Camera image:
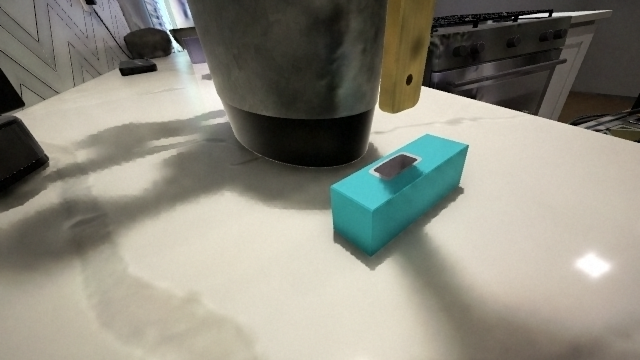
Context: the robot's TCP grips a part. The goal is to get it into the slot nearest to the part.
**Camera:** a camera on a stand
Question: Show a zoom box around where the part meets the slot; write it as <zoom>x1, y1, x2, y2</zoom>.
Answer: <zoom>220, 0, 490, 270</zoom>
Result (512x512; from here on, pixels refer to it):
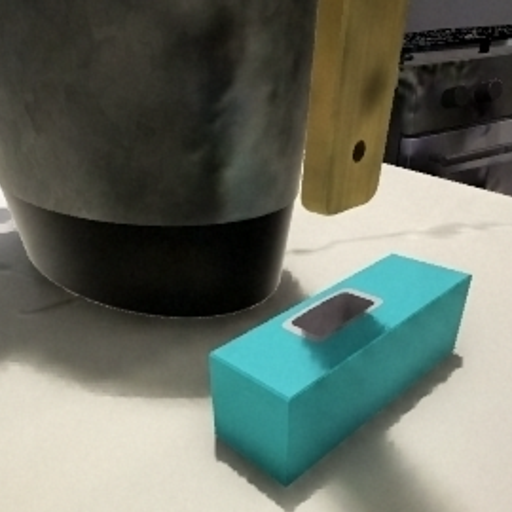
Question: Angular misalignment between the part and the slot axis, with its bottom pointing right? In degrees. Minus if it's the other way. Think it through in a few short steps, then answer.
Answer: Bottom at (336, 208)
30 mm back along its center line: (353, 72)
If it were straight, that would be at (347, 72)
The difference has a component of 6.4 px right
At about 4.81 px/mm, that's 6.4 / 4.81 = 1.3 mm
Its top leans asin(1.3 / 30) = 2° that way, so its bottom points left
Answer: -2
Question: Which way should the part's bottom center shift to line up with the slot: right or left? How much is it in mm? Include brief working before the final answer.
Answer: Bottom at (336, 208), slot at (332, 312)
Gap along the axis ≈ 29.2 mm
Pushed straight in, it lands at (329, 310)
Its miss has a component of 3.8 px left
Scale that way ≈ 3.68 px/mm
Offset = 3.8 / 3.68 = 1.0 mm
Answer: right, 1.0 mm
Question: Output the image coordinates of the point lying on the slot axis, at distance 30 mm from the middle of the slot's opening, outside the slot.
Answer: (341, 206)
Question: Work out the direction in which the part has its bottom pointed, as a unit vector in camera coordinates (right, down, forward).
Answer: [0.04, 0.85, 0.52]
